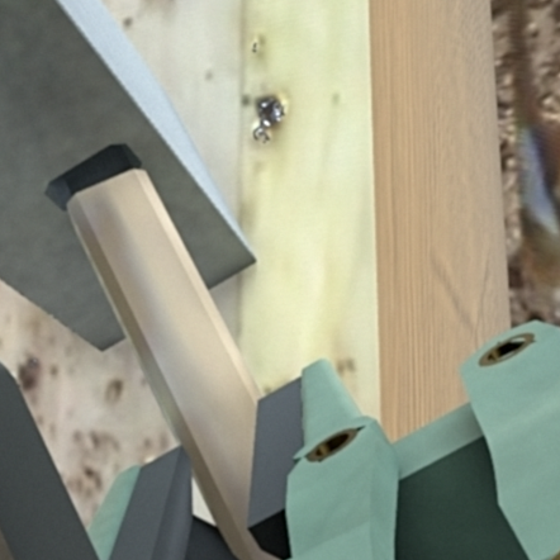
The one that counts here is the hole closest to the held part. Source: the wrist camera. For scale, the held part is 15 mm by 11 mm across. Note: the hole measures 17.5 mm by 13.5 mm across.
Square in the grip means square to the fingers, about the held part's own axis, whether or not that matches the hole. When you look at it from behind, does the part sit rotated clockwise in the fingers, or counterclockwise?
clockwise
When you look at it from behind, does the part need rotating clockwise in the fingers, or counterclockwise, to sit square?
counterclockwise
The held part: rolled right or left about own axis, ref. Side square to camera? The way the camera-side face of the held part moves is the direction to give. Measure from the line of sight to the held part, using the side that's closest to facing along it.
right
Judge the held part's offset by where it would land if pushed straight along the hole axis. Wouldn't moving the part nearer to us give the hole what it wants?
No
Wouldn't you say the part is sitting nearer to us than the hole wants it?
Yes
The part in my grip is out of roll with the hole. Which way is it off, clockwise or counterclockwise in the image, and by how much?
Clockwise, by 16.4°.
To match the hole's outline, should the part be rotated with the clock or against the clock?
against
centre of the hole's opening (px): (93, 178)
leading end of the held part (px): (108, 197)
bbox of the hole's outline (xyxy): [38, 137, 147, 216]
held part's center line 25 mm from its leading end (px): (165, 312)
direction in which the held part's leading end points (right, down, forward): [-0.39, -0.82, 0.42]
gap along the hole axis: 7.2 mm
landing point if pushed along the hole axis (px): (92, 166)
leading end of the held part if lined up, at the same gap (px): (108, 208)
